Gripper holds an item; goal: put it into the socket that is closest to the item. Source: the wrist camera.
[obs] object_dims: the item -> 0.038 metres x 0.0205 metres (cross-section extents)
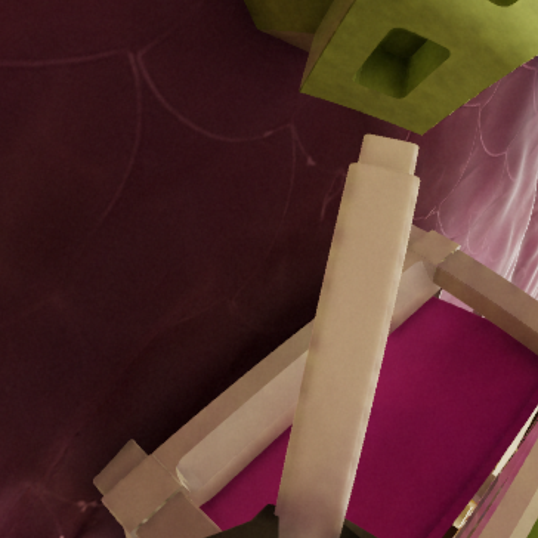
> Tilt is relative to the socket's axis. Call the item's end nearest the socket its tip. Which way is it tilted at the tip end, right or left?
right
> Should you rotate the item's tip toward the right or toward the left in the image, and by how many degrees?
Toward the left, 2°
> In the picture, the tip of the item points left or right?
right
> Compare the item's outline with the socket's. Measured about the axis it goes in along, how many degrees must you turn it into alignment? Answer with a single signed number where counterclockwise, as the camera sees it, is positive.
-21 degrees
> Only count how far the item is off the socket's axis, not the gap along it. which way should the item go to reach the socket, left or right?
left
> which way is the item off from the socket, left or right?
right
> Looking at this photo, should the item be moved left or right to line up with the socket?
It should be moved left.
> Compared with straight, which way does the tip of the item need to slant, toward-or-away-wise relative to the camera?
Away from the camera
